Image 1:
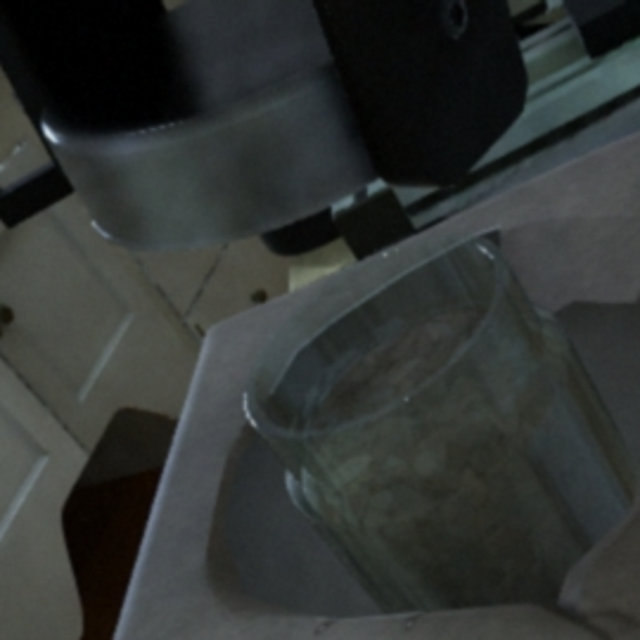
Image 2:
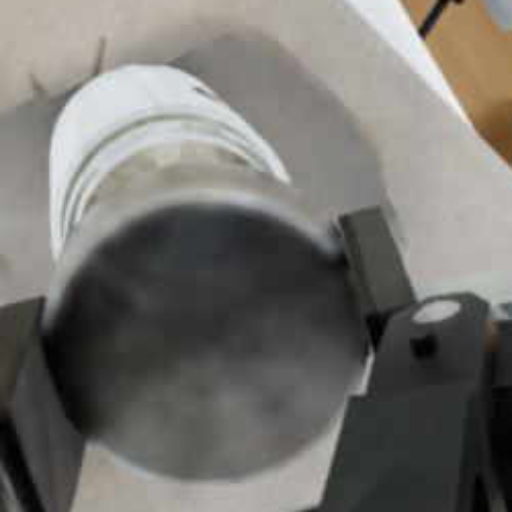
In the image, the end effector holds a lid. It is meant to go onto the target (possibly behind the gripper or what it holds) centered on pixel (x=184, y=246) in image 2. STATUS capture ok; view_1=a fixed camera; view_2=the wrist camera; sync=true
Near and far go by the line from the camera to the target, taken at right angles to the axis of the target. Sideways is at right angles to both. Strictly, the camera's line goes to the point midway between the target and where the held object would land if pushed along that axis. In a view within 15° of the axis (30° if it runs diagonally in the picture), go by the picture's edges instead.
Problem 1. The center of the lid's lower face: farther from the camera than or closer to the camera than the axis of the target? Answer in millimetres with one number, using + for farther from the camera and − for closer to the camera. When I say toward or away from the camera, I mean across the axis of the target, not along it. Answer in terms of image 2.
+2.8
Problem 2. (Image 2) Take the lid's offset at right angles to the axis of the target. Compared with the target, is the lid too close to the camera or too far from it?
Too far
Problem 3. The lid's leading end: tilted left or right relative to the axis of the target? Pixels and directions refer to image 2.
Right
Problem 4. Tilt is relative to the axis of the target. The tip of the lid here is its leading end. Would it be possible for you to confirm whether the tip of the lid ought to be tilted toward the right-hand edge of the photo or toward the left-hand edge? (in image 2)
It ought to be tilted toward the left-hand edge.
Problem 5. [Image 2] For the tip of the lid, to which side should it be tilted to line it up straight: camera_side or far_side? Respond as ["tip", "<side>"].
["tip", "far_side"]
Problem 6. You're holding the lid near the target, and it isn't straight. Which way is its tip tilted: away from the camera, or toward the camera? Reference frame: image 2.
toward
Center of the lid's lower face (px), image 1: (274, 144)
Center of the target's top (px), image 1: (371, 329)
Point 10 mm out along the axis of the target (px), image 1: (330, 268)
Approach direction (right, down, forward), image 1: [0.45, 0.68, 0.58]
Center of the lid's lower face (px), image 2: (205, 308)
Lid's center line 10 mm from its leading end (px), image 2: (206, 337)
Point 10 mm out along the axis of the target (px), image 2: (191, 261)
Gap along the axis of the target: 26.0 mm
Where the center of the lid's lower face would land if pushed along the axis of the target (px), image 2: (186, 263)
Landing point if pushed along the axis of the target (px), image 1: (384, 314)
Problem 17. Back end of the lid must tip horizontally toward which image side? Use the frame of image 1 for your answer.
Left
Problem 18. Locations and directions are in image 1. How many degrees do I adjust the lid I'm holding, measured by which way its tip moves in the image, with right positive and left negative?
9.3°
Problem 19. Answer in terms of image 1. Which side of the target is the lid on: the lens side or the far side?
the far side
